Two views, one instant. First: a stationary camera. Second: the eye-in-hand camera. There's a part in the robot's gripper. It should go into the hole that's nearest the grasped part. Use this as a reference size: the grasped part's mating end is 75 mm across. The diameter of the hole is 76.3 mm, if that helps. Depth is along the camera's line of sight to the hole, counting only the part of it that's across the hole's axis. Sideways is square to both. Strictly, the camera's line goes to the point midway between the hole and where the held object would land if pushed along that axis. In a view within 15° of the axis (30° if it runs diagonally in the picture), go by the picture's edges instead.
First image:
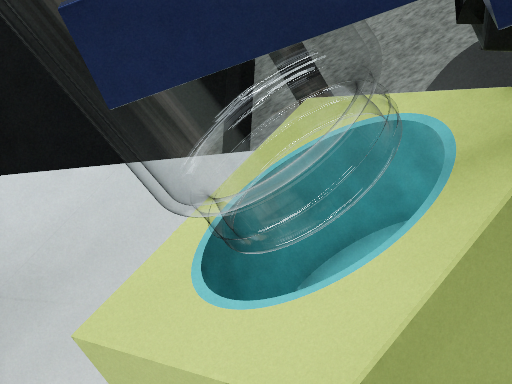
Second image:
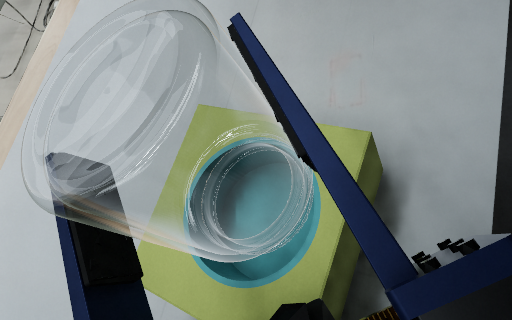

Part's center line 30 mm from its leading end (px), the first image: (251, 100)
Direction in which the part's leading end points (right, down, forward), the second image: [0.45, 0.40, 0.80]

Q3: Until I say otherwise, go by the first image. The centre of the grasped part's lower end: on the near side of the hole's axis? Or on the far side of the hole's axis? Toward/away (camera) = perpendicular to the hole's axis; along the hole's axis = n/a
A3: Far side

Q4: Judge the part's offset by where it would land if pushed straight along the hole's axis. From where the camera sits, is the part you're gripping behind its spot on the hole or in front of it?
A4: Behind
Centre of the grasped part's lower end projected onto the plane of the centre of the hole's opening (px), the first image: (317, 187)
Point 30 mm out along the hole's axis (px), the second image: (217, 193)
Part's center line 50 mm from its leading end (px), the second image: (206, 159)
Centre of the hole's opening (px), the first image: (318, 204)

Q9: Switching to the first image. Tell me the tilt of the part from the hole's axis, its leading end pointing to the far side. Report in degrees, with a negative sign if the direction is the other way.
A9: -1

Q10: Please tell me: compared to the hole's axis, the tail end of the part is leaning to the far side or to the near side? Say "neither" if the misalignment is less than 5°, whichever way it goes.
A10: neither
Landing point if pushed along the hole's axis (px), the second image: (261, 198)

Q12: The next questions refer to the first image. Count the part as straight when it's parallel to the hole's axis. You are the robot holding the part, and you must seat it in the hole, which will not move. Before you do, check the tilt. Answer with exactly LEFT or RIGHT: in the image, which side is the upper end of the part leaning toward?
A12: LEFT
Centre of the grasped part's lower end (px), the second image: (259, 196)
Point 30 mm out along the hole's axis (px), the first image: (264, 119)
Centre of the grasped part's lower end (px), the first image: (312, 180)
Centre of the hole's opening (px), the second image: (246, 207)
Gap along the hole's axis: 2.8 mm
